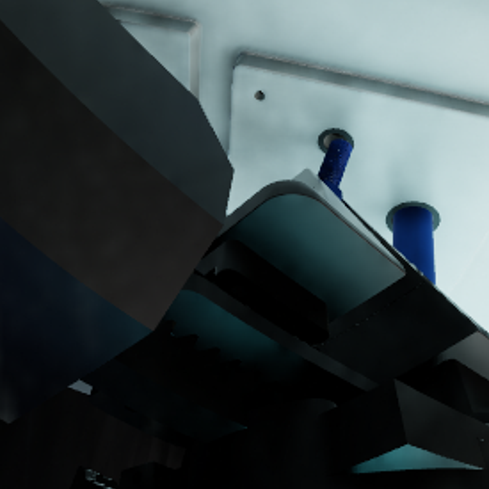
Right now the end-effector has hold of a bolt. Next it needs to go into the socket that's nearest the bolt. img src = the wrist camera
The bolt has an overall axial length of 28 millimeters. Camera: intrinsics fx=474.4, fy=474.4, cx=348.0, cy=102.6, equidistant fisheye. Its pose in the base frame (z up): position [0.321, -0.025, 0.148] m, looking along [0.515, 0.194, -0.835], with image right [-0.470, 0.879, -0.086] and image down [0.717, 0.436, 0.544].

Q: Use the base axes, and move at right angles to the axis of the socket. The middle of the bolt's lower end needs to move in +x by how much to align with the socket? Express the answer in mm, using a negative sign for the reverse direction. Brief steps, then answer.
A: Move right ≈ -2.1 mm, along [-0.34, 0.94, 0.00]
Move away from the camera ≈ 1.1 mm, along [0.94, 0.34, 0.00]
x: -2.1 × -0.34 + 1.1 × 0.94 = 1.7 mm
Answer: 1.7

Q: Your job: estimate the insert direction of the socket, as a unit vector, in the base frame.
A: [0.00, 0.00, -1.00]

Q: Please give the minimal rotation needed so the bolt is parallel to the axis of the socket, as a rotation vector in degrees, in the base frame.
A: [-5, -12, 0]

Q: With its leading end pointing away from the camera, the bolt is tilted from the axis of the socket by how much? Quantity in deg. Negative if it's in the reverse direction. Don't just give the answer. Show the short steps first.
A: If it were straight, the bolt would be seen about 39° from end-on
It's seen about 49° from end-on
Its back end leans 49 - 39 = 10° away from the camera, so its leading end points toward the camera
Answer: -10

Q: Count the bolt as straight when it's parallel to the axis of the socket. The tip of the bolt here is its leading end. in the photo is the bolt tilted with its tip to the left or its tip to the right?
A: right

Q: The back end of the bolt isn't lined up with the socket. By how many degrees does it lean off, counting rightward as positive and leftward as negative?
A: -9°

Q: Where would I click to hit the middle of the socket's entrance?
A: (335, 143)

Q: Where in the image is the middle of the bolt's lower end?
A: (341, 146)

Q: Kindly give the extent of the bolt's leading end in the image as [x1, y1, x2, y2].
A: [330, 138, 352, 154]

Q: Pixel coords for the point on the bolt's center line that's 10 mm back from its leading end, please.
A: (333, 167)

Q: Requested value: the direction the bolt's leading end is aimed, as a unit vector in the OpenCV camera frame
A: [0.26, -0.65, 0.72]

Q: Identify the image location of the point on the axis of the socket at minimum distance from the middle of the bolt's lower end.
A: (334, 148)
